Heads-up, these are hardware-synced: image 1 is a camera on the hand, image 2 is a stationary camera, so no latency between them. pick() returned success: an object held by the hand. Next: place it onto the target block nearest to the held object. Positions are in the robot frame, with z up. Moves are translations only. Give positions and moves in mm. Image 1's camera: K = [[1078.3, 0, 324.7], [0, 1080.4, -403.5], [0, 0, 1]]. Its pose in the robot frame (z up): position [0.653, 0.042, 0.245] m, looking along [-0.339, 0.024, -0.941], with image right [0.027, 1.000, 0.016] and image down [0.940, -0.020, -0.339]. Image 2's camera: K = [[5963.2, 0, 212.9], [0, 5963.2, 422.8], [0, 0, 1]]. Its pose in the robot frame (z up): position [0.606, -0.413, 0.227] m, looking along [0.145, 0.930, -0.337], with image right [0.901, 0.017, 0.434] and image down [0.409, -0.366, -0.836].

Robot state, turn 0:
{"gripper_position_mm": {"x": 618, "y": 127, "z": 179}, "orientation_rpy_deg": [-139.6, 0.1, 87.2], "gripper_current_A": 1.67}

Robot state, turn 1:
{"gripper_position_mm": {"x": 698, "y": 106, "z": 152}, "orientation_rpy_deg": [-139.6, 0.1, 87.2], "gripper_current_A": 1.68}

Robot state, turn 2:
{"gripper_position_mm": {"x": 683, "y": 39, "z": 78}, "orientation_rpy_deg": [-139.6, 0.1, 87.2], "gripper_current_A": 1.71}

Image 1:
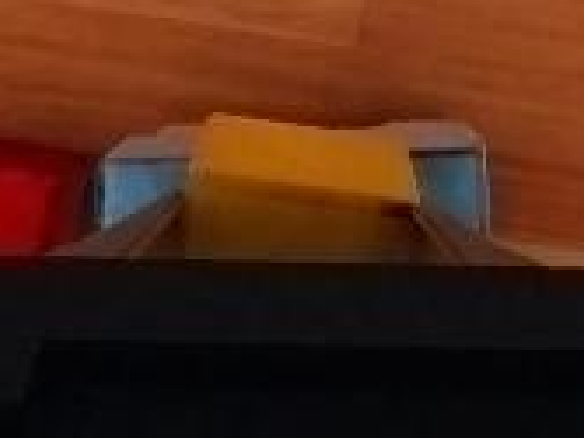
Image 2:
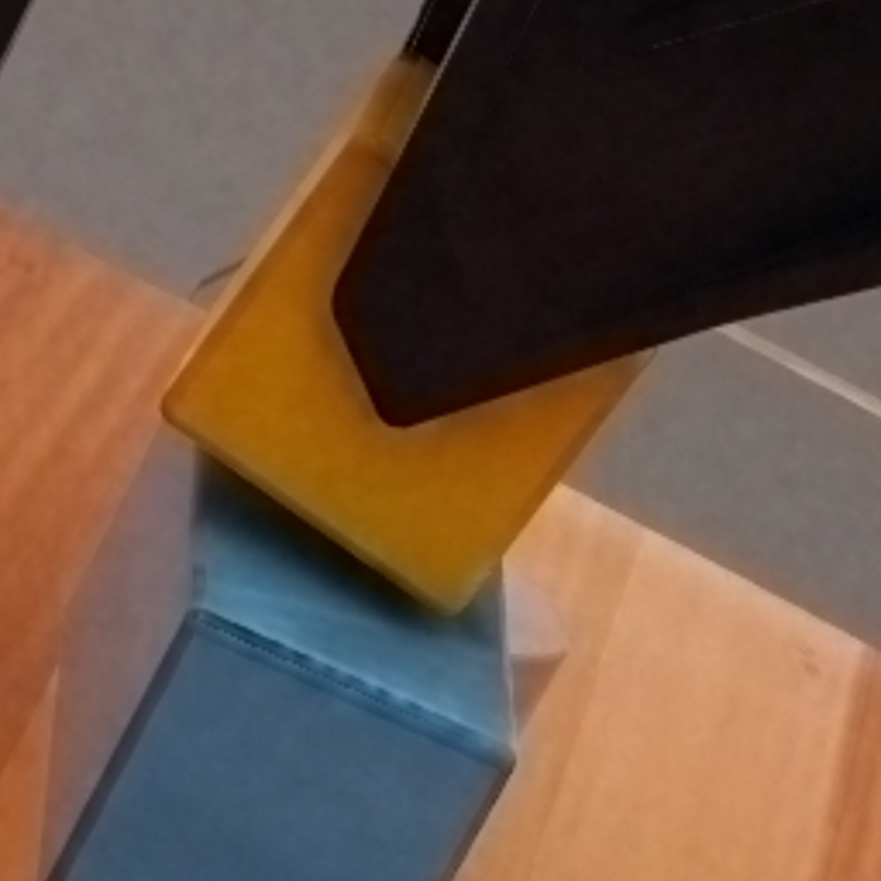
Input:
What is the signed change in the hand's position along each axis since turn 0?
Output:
{"x": 65, "y": -88, "z": -101}

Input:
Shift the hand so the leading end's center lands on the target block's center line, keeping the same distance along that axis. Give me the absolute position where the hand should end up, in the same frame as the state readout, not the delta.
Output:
{"x": 688, "y": 38, "z": 78}
